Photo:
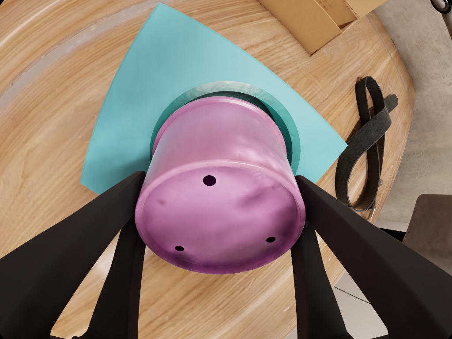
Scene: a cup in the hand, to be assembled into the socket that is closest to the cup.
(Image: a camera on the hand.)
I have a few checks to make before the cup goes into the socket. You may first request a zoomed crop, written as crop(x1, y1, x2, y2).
crop(110, 20, 360, 270)
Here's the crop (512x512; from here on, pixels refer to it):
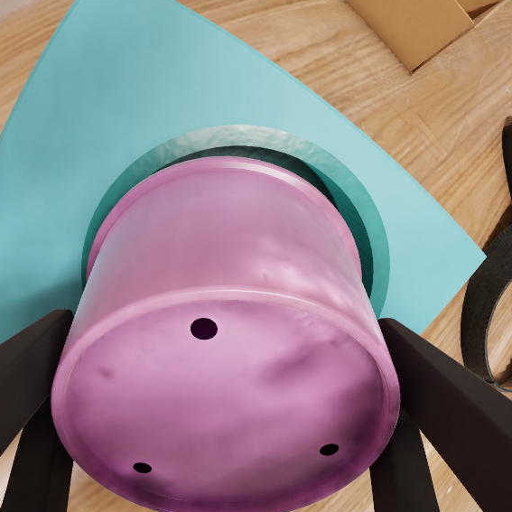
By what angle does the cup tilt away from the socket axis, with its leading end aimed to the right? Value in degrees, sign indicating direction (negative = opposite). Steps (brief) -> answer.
Leading end at [224, 293]
30 mm back along its center line: [225, 389]
If it were straight, that would be at [227, 377]
The difference has a component of 3.5 px to the left
At about 6.41 px/mm, that's 3.5 / 6.41 = 0.5 mm
Its rear end leans asin(0.5 / 30) = 1° that way, so its leading end points to the right
Answer: 1
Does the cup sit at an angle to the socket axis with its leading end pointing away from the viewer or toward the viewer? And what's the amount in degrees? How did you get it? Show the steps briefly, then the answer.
Leading end at [224, 293]
30 mm back along its center line: [225, 389]
If it were straight, that would be at [227, 377]
The difference has a component of 12.3 px away from the viewer
At about 4.97 px/mm, that's 12.3 / 4.97 = 2.5 mm
Its rear end leans asin(2.5 / 30) = 5° that way, so its leading end points toward the viewer
Answer: Toward, 5°
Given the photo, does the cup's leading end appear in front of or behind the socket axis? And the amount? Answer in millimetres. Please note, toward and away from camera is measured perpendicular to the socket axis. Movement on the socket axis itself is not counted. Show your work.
Leading end at [224, 293], socket at [238, 290]
Gap along the axis ≈ 3.9 mm
Pushed straight in, it lands at [223, 285]
Its miss has a component of 5.5 px toward the viewer
Scale that way ≈ 3.95 px/mm
Offset = 5.5 / 3.95 = 1.4 mm
Answer: In front, 1.4 mm
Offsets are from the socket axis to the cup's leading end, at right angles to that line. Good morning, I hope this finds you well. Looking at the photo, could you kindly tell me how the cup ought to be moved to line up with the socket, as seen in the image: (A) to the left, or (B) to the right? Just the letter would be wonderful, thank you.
B
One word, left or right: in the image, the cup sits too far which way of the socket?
left
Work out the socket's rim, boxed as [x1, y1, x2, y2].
[98, 146, 373, 398]
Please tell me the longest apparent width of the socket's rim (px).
275 px
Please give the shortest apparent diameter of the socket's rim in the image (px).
251 px
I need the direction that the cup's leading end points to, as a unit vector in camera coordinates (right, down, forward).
[-0.03, -0.53, 0.84]
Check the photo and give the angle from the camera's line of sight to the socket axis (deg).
25°
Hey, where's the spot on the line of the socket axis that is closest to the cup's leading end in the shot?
[239, 297]
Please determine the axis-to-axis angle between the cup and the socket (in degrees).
5°
